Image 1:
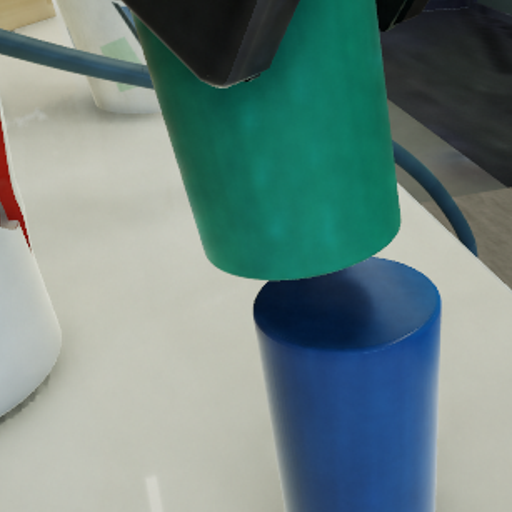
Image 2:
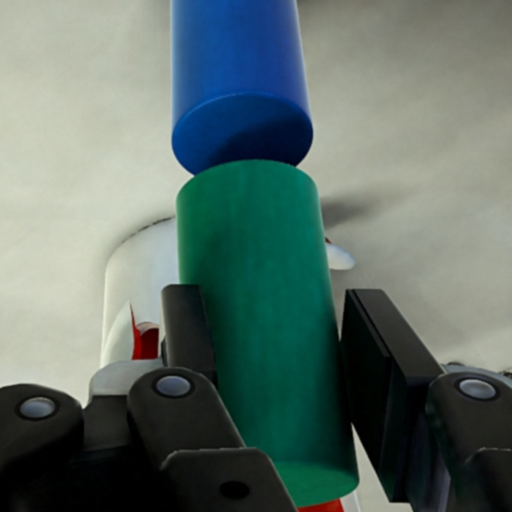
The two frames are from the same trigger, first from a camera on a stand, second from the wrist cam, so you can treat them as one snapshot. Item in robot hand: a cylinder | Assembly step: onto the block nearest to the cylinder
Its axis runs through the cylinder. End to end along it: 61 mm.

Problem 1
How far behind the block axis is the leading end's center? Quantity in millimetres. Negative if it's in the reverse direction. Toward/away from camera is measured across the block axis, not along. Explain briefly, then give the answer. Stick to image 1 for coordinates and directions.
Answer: Image 1: leading end at [304, 234], block at [347, 297]
Image 2: leading end at [245, 198], block at [242, 143]
Let g be the gap along the axis, d the offset away from image 1's camera, and s the offset to the right in image 1
s ≈ -5.8 mm
In image 1 it looks 9.8 mm out along the axis: 0.86 g + 0.51 d + 0.02 s = 9.8
In image 2 it looks 0.0 mm across the axis (right is positive): -0.89 d - 0.45 s = 0.0
Solving: g = 9.8 mm, d = 2.9 mm
Answer: 2.9
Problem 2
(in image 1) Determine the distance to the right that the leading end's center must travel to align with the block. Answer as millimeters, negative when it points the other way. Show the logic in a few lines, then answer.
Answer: Leading end at [304, 234], block at [347, 297]
Gap along the axis ≈ 9.8 mm
Pushed straight on, it lands at [310, 290]
Its miss has a component of 36.9 px to the left
Scale that way ≈ 6.35 px/mm
Offset = 36.9 / 6.35 = 5.8 mm
Answer: 5.8
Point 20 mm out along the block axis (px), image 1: [339, 174]
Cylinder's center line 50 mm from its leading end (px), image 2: [267, 430]
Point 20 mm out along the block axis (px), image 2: [247, 219]
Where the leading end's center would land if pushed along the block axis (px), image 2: [243, 163]
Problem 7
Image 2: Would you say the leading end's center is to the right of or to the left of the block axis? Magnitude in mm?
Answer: 0.0 mm
